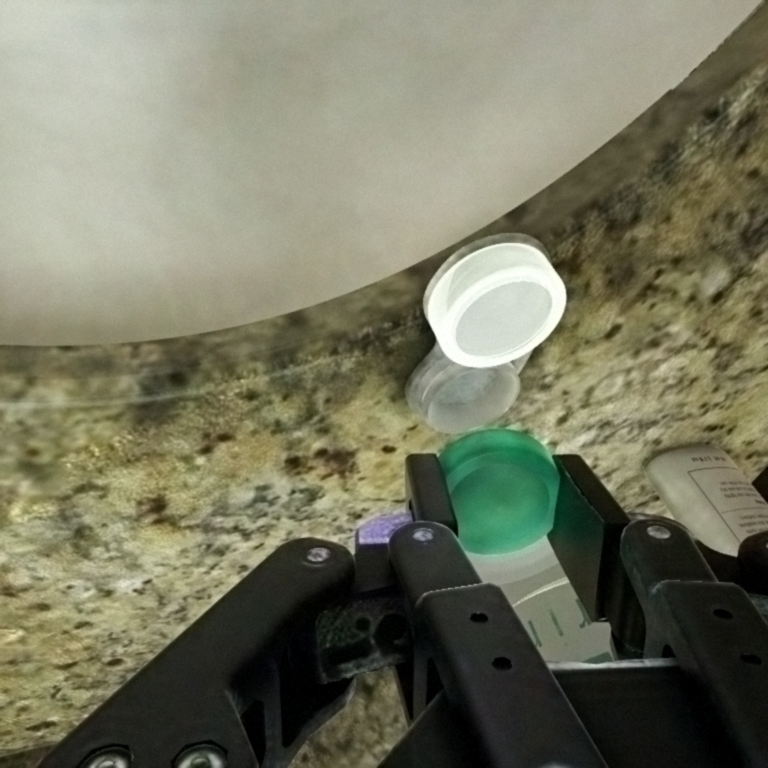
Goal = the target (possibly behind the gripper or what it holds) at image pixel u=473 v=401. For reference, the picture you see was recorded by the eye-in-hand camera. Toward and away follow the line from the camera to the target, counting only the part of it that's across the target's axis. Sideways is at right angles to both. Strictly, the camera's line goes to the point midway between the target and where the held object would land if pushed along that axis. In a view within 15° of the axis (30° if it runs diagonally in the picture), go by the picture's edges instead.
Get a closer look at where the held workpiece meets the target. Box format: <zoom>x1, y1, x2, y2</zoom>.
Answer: <zoom>350, 300, 640, 590</zoom>
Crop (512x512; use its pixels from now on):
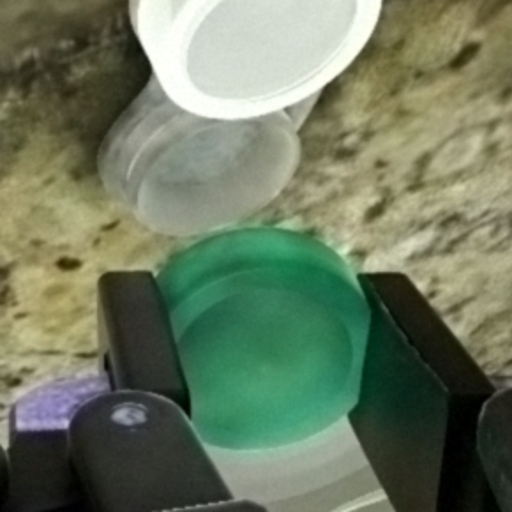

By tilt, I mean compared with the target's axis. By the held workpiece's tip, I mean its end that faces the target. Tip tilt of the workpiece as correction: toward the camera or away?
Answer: As correction, the tip should be tilted 25° toward the camera.

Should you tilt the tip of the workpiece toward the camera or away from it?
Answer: toward

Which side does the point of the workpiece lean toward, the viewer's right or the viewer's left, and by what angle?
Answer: The viewer's right, 5°

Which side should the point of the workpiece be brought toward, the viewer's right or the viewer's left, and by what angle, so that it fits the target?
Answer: The viewer's left, 5°

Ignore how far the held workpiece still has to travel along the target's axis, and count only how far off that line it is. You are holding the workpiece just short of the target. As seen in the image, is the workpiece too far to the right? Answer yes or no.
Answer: No

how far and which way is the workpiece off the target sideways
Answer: 4.5 mm left
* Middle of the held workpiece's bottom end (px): (249, 321)
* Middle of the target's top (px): (217, 179)
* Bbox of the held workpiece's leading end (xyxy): [136, 225, 363, 410]
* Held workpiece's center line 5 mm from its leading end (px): (256, 344)
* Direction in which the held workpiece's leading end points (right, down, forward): [-0.04, -0.47, 0.88]
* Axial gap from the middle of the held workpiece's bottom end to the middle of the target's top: 24.0 mm
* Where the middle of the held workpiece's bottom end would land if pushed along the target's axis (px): (188, 188)
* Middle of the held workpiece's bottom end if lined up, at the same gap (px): (281, 311)
